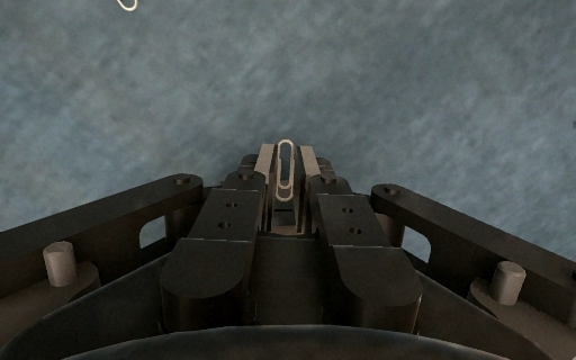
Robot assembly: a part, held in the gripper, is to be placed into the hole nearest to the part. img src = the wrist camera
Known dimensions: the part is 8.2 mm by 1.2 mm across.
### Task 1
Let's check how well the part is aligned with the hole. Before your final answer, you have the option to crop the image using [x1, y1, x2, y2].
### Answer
[200, 130, 320, 250]
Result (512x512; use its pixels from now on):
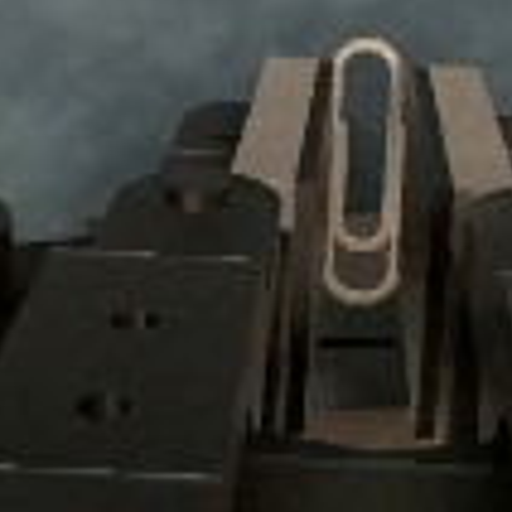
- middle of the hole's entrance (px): [355, 342]
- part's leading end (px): [358, 302]
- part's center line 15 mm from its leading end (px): [366, 168]
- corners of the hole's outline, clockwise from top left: [310, 339], [397, 336], [400, 345], [313, 348]
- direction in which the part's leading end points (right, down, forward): [-0.06, 0.93, 0.37]
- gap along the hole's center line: 2.7 mm
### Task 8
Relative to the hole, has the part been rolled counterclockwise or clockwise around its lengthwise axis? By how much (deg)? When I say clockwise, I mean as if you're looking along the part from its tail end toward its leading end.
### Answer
Hard to tell from this view: probably between 22.0° clockwise and 7.0° counterclockwise. A closer look or another angle would help.
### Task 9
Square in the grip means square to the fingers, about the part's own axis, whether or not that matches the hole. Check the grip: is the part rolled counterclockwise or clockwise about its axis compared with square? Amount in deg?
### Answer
Can't tell exactly from this view: probably between 16.0° clockwise and 13.0° counterclockwise. I'd look again from closer, or from another side.
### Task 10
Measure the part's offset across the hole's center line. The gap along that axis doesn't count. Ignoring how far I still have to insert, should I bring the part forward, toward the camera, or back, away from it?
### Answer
I should bring it forward.
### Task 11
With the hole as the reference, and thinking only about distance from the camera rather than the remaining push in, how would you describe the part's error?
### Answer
Further from the camera than the target
